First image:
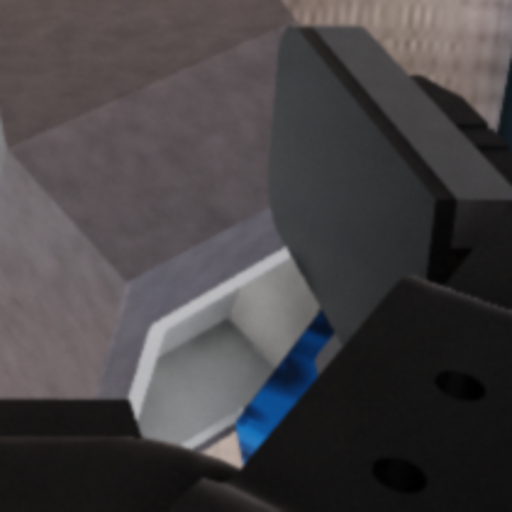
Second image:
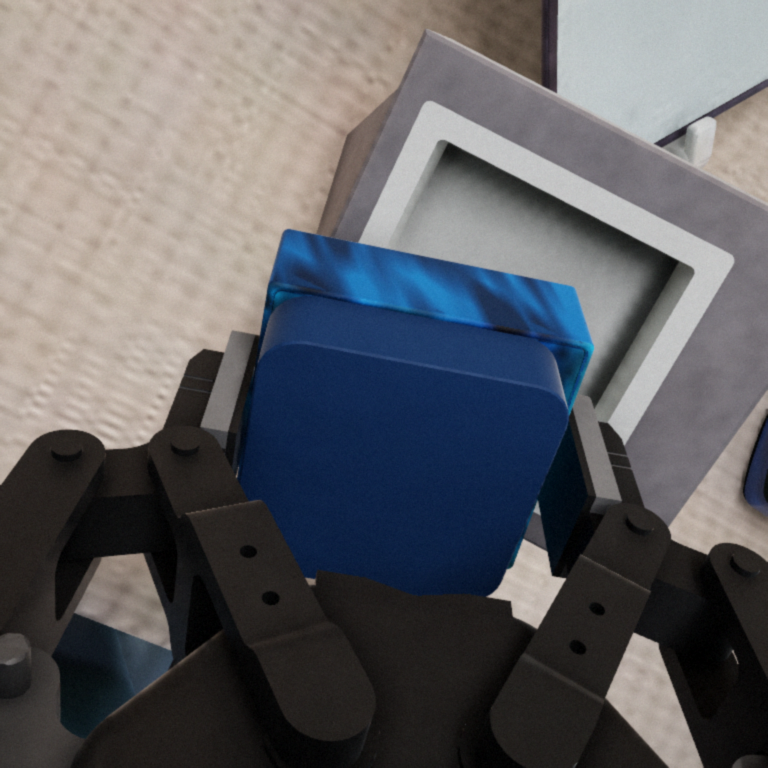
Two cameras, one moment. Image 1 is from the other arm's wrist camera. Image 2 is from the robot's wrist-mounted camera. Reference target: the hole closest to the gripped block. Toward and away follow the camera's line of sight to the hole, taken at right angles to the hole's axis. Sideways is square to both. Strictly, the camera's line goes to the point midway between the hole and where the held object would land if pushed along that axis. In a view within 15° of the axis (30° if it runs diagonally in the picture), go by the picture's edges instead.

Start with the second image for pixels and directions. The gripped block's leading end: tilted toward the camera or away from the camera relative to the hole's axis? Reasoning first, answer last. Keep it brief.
Leading end at (404, 378)
30 mm back along its center line: (404, 460)
If it were straight, that would be at (378, 423)
The difference has a component of 26.1 px away from the camera
At about 4.42 px/mm, that's 26.1 / 4.42 = 5.9 mm
Its back end leans asin(5.9 / 30) = 11° that way, so its leading end points toward the camera
=> Toward

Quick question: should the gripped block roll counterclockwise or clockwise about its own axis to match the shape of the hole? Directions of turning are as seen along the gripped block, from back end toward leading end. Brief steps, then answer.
Across its leading end, its midline runs from (262, 350) to (542, 404)
Matched to the hole, that would run from (270, 326) to (530, 426)
So it's rolled about 12° counterclockwise
=> Clockwise

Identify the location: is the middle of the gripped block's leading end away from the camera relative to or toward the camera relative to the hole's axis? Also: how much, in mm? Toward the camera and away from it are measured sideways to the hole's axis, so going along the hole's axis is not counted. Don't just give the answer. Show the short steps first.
The second image: leading end at (404, 378), hole at (504, 328)
The first image: leading end at (315, 411), hole at (235, 352)
Let g be the gap along the axis, d the offset away from the second image's camera, and s the offset to the right in the second image
s ≈ -16.7 mm
In the second image it looks 17.7 mm out along the axis: 0.26 g + 0.95 d + 0.14 s = 17.7
In the first image it looks 23.8 mm out along the axis: 0.95 g + 0.16 d - 0.27 s = 23.8
Solving: g = 17.6 mm, d = 16.3 mm
=> 16.3 mm away

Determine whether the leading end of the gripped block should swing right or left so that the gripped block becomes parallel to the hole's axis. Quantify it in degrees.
15 deg right

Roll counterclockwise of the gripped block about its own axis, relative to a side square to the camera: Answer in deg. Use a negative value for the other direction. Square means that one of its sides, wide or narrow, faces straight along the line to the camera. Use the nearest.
-13
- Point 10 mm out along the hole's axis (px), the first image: (262, 382)
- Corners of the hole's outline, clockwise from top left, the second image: (440, 135), (706, 275), (560, 499), (324, 373)
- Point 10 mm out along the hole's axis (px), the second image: (500, 338)
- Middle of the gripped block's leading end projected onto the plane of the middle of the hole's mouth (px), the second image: (417, 357)
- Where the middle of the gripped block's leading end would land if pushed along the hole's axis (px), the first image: (267, 360)
